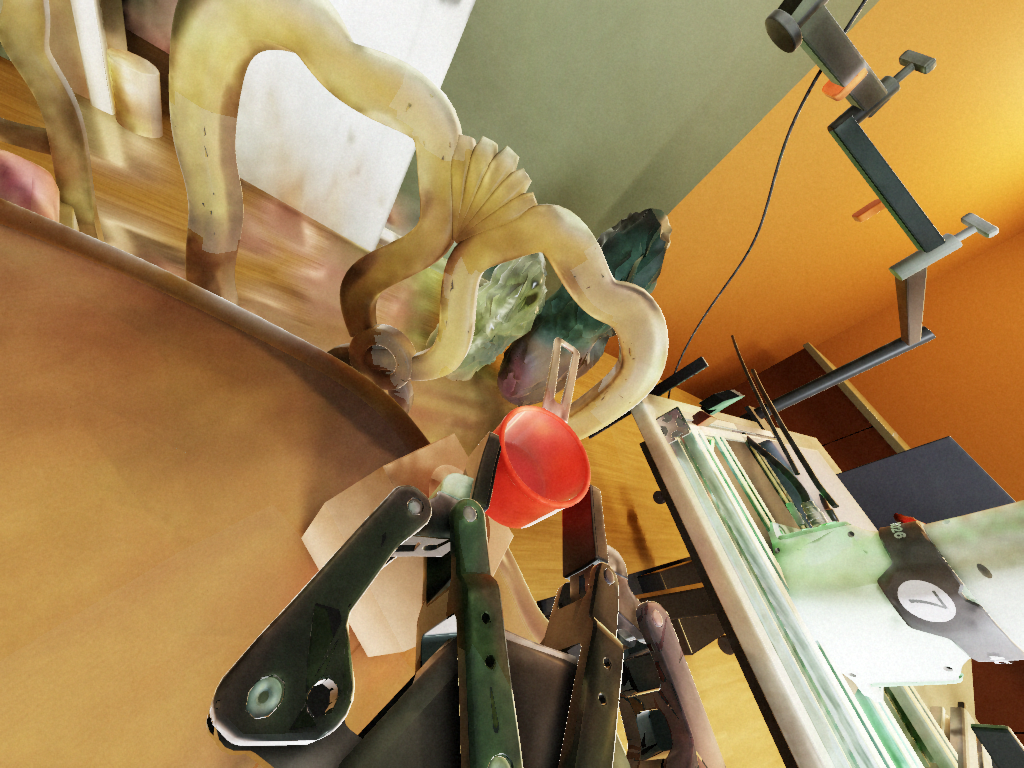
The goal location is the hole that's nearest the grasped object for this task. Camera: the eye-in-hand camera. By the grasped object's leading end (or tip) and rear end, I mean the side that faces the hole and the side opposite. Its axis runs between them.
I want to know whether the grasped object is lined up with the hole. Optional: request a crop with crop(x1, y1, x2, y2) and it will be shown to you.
crop(360, 360, 620, 620)
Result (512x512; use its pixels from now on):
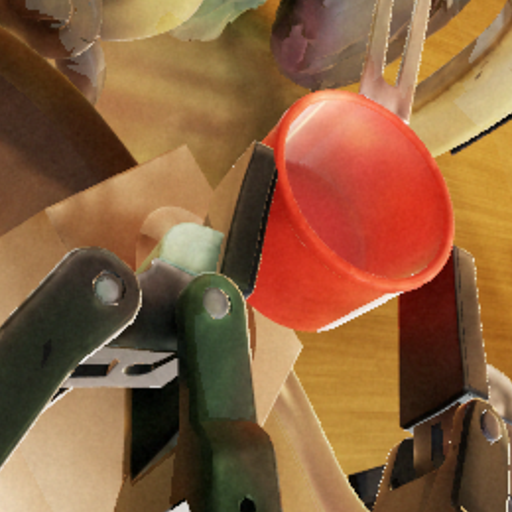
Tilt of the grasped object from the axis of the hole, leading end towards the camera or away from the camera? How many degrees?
Away, 28°
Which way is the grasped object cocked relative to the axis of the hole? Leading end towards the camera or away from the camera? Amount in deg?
Away, 28°
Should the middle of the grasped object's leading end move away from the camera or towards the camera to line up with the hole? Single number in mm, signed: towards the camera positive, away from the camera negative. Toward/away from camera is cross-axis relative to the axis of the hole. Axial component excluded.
+5.9
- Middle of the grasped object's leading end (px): (295, 238)
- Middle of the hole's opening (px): (200, 291)
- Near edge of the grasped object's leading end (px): (228, 280)
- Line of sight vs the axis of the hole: 58°
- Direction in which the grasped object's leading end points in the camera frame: [-0.51, 0.58, 0.64]
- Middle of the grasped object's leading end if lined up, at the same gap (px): (287, 243)
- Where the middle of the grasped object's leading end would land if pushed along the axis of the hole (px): (210, 284)
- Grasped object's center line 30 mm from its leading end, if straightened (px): (389, 187)
